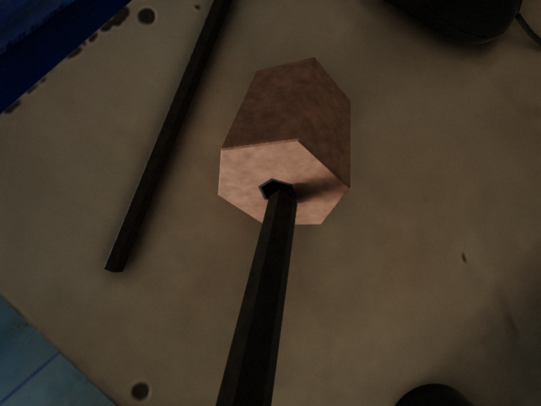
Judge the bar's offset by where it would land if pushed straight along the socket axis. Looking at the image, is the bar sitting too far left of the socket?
No

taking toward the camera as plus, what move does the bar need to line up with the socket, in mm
+1.4 mm

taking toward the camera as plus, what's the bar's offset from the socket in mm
-1.4 mm

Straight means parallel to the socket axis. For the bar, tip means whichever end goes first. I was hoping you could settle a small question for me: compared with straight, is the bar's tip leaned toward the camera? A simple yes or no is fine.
No
